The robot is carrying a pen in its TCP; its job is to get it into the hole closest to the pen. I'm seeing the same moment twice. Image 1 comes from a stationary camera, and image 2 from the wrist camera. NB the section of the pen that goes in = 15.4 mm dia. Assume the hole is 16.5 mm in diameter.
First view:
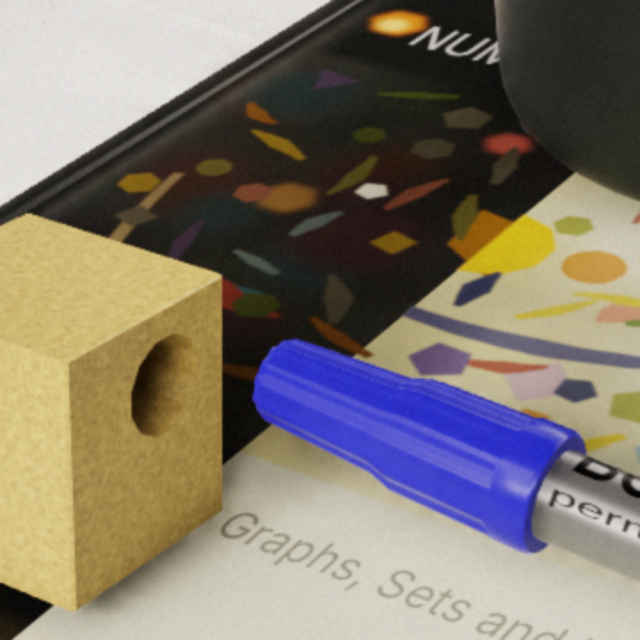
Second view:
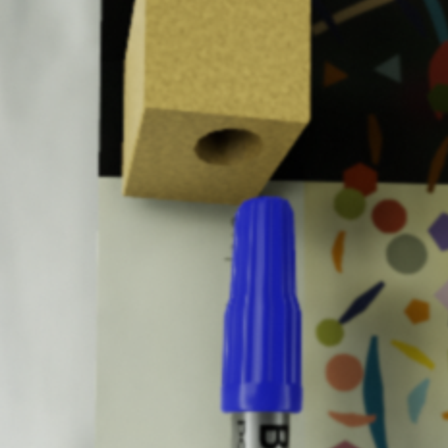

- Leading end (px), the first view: (274,376)
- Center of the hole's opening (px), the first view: (164,385)
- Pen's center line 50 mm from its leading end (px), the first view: (555,494)
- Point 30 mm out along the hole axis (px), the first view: (322,441)
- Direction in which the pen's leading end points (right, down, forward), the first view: [-0.84, -0.34, 0.42]
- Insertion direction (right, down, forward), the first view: [-0.84, -0.26, 0.47]
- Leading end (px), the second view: (264,205)
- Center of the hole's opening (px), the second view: (228,147)
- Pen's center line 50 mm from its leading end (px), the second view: (260,412)
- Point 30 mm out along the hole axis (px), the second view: (227,267)
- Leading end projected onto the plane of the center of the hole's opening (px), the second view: (265,144)
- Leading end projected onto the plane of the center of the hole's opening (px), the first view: (197,350)
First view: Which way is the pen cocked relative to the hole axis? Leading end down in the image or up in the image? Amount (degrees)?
Up, 4°
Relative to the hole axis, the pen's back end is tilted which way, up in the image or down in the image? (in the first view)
Down
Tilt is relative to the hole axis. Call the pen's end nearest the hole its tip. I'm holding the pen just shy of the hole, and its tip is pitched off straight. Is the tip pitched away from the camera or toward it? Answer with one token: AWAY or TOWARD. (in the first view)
TOWARD
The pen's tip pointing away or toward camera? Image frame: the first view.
toward
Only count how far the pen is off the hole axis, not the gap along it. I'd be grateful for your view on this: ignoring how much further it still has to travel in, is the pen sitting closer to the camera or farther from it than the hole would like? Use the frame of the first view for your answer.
farther
